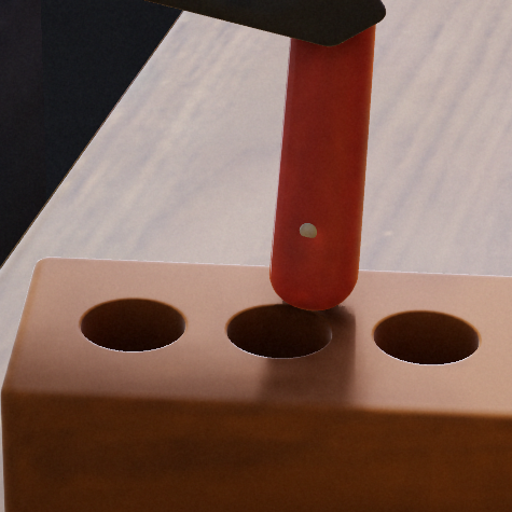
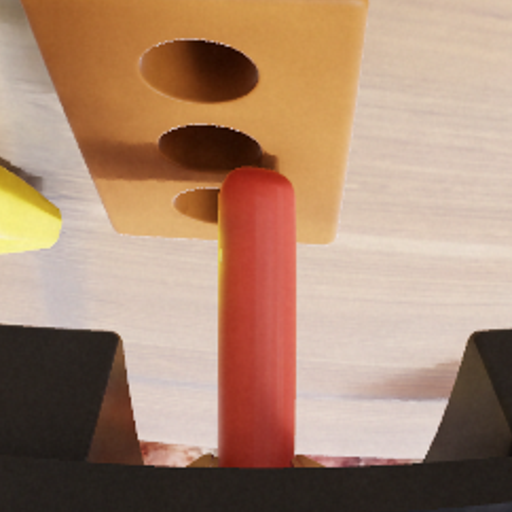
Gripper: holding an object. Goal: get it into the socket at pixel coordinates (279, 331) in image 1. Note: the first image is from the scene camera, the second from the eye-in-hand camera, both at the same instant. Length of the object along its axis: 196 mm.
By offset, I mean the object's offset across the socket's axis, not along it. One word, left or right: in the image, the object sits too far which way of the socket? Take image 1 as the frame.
right
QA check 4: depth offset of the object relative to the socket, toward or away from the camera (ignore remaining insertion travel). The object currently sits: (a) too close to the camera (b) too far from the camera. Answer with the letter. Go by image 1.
b
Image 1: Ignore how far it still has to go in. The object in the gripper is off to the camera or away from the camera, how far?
Away from the camera, 9.0 mm.
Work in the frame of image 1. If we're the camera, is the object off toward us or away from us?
away from us
